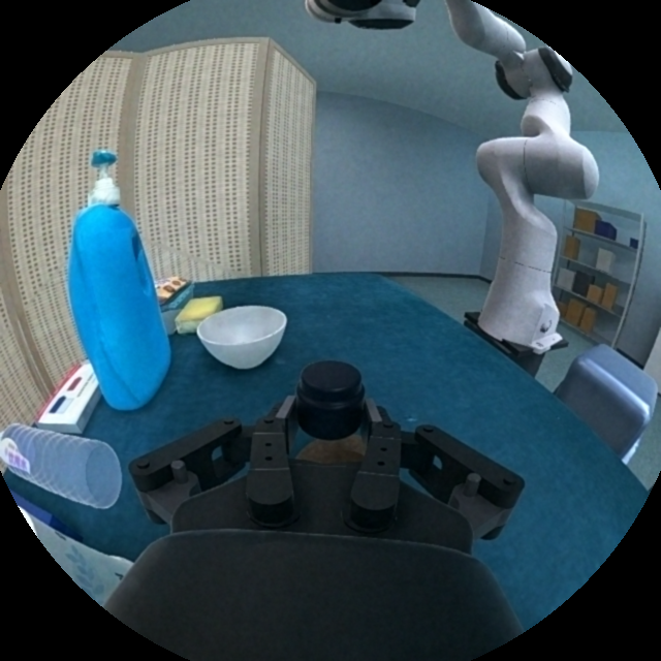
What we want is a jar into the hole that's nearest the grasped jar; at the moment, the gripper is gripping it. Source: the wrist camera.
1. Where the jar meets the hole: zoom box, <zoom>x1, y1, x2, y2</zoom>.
<zoom>230, 340, 440, 550</zoom>
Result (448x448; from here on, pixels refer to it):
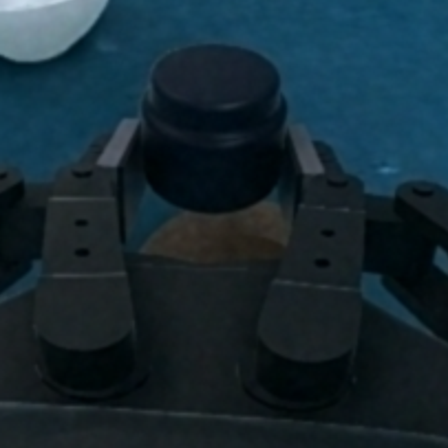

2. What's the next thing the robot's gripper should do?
Swing the jar's top 7° nearer to the camera, pivoting on its bottom. Move the jar 13.2 mm to the right and 19.3 mm nearer to the camera. Then slide it straight in.
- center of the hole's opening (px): (247, 285)
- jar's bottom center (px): (211, 171)
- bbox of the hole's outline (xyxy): [181, 235, 312, 341]
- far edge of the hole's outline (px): (249, 235)
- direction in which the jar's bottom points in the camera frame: [-0.03, 0.94, 0.33]
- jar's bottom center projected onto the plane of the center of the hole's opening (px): (209, 235)
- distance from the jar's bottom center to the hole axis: 23.4 mm
